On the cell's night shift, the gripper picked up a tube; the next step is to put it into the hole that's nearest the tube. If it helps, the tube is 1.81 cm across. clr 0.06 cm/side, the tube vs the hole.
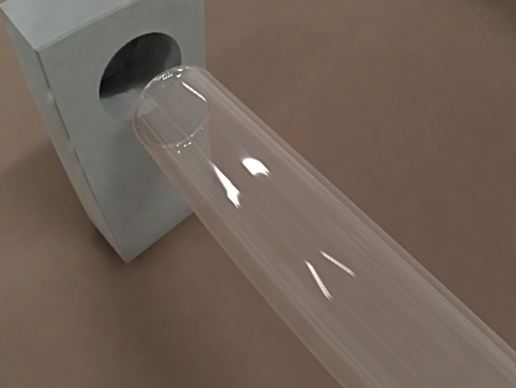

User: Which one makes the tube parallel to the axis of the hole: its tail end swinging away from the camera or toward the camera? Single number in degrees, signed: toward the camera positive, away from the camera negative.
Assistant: -11

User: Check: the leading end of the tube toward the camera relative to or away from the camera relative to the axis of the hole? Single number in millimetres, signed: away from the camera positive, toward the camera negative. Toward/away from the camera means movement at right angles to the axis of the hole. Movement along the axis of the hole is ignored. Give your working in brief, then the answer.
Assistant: Leading end at (175, 107), hole at (142, 77)
Gap along the axis ≈ 8.8 mm
Pushed straight in, it lands at (149, 84)
Its miss has a component of 10.4 px away from the camera
Scale that way ≈ 3.37 px/mm
Offset = 10.4 / 3.37 = 3.1 mm
So: 3.1

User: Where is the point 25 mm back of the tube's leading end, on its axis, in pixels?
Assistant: (251, 190)

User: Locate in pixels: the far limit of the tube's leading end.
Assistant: (200, 129)

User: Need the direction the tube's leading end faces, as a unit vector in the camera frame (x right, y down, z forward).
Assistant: [-0.64, -0.59, 0.50]

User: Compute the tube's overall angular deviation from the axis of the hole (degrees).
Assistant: 12
